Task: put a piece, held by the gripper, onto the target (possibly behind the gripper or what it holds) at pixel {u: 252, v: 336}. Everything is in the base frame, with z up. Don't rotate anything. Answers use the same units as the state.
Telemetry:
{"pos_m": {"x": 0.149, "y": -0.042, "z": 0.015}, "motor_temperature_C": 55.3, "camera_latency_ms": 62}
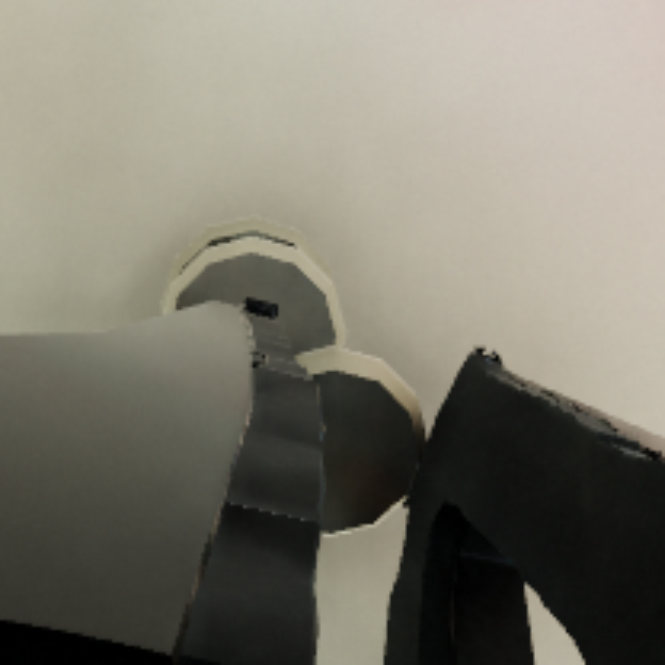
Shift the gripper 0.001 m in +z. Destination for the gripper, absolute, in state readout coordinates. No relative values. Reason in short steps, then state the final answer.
Now at {"x": 0.149, "y": -0.042, "z": 0.015}
Move by {"x": 0.000, "y": 0.000, "z": 0.001}
x: 0.149 + 0.000 = 0.149
y: -0.042 + 0.000 = -0.042
z: 0.015 + 0.001 = 0.016
=> {"x": 0.149, "y": -0.042, "z": 0.016}
